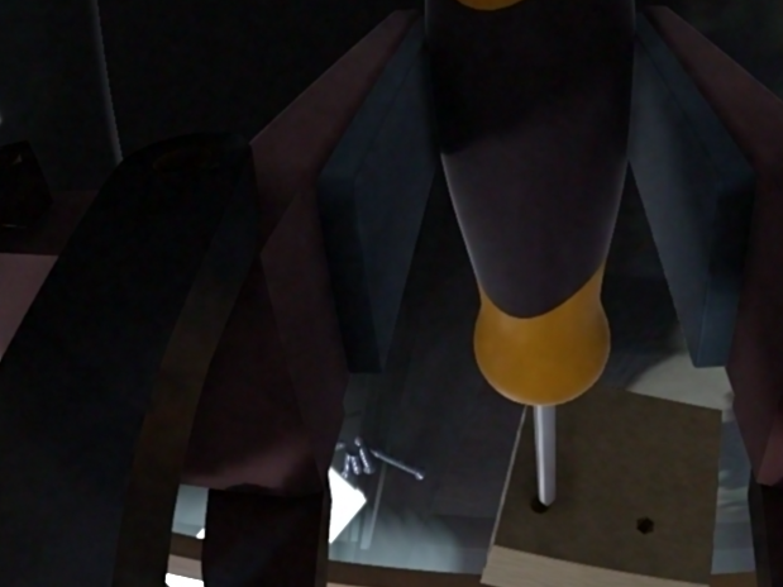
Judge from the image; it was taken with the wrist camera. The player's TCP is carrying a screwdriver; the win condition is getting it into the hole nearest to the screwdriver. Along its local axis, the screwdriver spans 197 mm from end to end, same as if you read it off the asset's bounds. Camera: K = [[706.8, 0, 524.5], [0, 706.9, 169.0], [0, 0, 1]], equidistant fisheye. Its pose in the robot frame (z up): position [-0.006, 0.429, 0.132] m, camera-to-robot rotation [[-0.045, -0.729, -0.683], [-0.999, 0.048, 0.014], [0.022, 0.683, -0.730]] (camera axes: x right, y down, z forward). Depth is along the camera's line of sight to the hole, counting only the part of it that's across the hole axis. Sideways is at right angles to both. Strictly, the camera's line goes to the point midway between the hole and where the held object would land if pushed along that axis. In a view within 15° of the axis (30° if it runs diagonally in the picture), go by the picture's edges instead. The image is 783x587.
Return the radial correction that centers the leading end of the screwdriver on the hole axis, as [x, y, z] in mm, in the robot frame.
[0.4, 2.0, -0.1]

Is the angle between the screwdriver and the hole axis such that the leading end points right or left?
Right

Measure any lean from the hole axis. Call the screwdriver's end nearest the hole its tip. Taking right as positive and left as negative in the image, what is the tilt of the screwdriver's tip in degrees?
9°

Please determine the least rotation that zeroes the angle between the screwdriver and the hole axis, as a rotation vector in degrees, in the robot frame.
[0, -2, -9]

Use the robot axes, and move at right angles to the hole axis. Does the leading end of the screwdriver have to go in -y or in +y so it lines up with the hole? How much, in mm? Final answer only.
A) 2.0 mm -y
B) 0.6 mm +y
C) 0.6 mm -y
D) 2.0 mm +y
D
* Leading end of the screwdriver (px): [547, 503]
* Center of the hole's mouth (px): [540, 504]
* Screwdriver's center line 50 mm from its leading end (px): [545, 434]
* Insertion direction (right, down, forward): [-0.13, 0.73, 0.68]
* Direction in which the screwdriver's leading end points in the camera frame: [0.03, 0.75, 0.66]
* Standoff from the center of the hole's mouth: 1.7 mm
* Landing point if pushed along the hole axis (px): [546, 504]
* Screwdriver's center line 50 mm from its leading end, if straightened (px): [577, 438]
